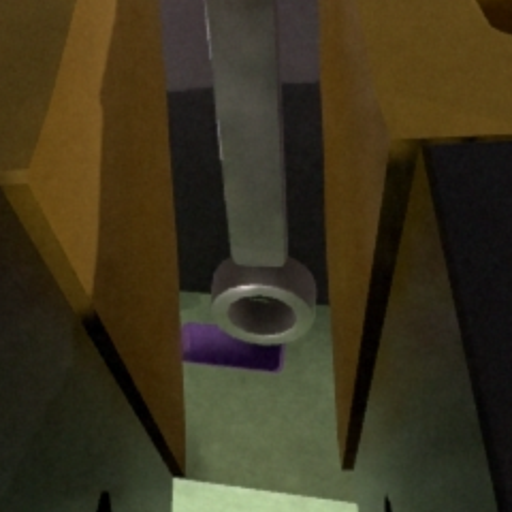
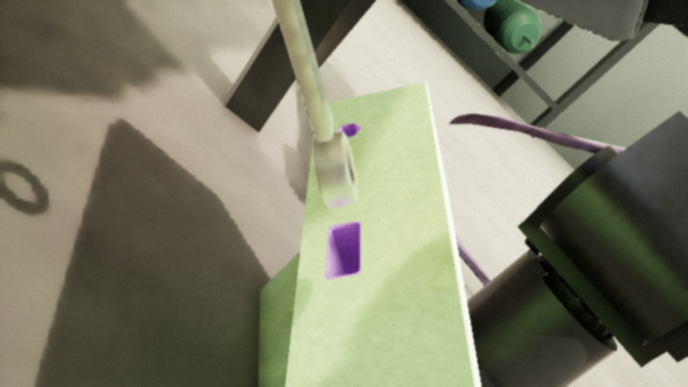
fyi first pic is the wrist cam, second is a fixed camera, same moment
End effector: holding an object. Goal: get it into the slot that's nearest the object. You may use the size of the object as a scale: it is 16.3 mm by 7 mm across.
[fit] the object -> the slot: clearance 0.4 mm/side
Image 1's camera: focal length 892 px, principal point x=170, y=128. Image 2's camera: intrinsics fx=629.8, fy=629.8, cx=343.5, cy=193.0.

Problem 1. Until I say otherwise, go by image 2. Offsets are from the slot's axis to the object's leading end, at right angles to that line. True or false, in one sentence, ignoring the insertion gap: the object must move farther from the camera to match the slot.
False, it must not move farther from the camera.
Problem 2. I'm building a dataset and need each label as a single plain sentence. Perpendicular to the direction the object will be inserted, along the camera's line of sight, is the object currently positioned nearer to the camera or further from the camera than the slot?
It is positioned further from the camera.
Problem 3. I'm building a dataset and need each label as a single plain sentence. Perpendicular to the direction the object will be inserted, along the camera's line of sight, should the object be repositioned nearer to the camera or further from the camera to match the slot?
It should be repositioned nearer to the camera.
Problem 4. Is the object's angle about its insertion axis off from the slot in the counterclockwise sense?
Yes.
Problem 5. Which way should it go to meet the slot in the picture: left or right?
Left
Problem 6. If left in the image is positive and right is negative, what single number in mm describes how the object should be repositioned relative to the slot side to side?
+3.9 mm
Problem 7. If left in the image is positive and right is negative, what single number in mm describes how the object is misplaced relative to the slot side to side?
-3.9 mm
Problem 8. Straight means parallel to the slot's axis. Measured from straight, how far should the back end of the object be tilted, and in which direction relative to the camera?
2°, away from the camera
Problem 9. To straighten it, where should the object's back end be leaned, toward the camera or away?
It should be leaned away from the camera.
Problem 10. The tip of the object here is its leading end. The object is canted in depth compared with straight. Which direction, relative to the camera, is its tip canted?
Away from the camera
